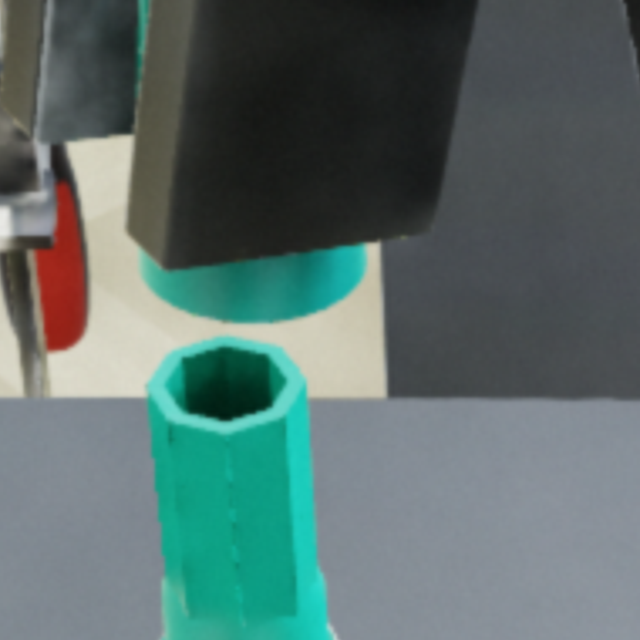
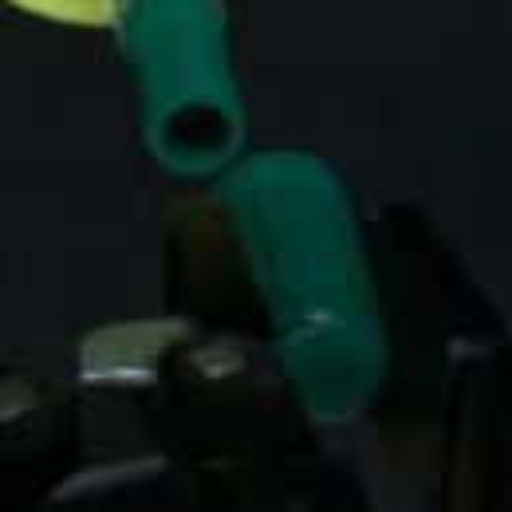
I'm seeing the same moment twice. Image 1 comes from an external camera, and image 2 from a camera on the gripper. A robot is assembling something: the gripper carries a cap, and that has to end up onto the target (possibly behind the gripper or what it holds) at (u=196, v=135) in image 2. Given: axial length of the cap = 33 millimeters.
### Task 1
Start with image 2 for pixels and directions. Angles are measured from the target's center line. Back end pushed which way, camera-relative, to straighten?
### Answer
Away from the camera.
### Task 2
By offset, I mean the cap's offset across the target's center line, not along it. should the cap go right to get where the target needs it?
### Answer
no
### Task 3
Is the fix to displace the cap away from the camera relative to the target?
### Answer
No
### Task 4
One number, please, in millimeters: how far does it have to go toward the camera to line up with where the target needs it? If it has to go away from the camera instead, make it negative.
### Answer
+2.9 mm
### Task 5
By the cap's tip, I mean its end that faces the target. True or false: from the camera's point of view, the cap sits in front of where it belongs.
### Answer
False
